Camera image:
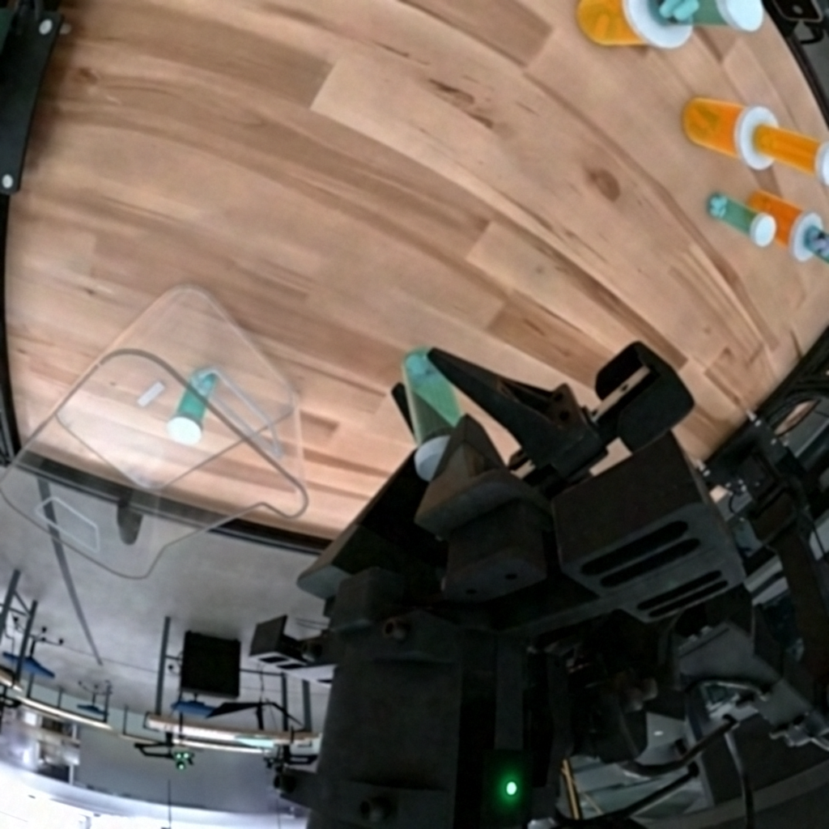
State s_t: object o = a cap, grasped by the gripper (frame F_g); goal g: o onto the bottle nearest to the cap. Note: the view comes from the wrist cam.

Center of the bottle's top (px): x=445, y=445
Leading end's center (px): x=446, y=453
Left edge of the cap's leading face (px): x=415, y=460
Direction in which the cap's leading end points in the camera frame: [-0.11, -0.77, 0.63]
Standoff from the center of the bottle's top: 2.5 mm
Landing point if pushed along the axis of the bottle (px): x=445, y=449
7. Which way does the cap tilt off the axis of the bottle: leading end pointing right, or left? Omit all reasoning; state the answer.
Right
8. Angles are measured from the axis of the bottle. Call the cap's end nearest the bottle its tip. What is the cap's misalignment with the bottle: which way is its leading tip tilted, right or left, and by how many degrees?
Right, 4 degrees
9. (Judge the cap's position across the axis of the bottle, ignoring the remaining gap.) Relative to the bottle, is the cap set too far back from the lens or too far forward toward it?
Too far back from the lens, 2.5 mm.
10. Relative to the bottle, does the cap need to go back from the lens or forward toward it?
Forward toward the lens, 2.5 mm.
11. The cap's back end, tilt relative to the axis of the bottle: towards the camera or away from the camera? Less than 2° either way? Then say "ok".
Away
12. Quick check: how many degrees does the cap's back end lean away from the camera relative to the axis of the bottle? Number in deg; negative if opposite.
8
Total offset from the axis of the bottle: 2.6 mm
